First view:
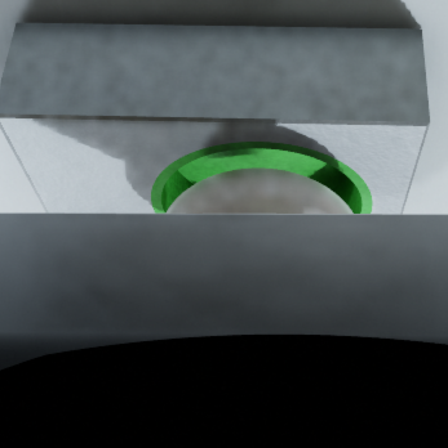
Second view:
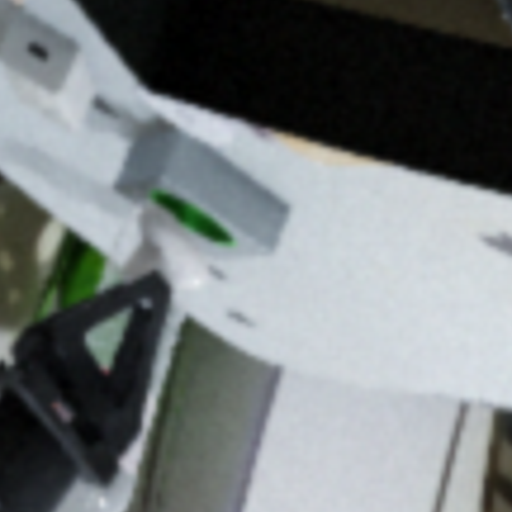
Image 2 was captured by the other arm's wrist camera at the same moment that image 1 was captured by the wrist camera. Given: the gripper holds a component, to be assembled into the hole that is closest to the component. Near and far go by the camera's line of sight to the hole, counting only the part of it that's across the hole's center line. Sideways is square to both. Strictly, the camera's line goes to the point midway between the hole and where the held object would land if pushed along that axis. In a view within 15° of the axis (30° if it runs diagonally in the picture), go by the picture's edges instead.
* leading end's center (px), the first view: [260, 248]
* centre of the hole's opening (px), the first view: [261, 207]
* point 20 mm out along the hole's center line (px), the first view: [258, 277]
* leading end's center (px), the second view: [178, 240]
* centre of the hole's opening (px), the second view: [192, 218]
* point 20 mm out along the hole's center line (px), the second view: [178, 254]
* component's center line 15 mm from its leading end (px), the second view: [161, 261]
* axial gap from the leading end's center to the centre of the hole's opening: 13.6 mm
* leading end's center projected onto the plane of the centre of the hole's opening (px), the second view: [188, 215]
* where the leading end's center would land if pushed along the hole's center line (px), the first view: [262, 201]
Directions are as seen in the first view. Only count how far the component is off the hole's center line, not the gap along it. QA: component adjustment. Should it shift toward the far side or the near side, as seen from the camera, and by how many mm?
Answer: Far side, 3.2 mm
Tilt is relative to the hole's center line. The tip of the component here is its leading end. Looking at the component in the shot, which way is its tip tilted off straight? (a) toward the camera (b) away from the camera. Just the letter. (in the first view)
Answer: b
